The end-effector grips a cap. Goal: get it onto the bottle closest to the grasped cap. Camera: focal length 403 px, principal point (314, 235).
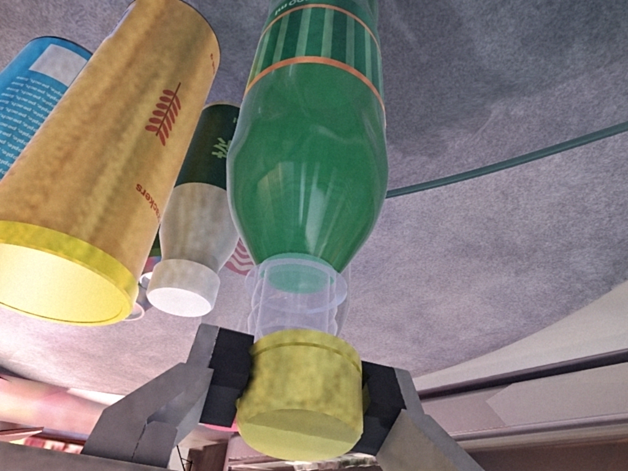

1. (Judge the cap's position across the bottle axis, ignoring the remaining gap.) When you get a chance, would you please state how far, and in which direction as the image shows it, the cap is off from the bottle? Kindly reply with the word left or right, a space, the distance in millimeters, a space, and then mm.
right 4.3 mm

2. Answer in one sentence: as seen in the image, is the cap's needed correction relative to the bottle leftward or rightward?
Its needed correction is leftward.

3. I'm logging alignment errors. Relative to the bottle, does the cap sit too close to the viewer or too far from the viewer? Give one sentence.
It sits too close to the viewer.

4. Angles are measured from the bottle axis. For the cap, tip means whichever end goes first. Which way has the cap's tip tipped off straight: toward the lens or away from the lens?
Away from the lens, by 14°.

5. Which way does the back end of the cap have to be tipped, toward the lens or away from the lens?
Away from the lens

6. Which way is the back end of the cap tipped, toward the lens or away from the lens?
Toward the lens
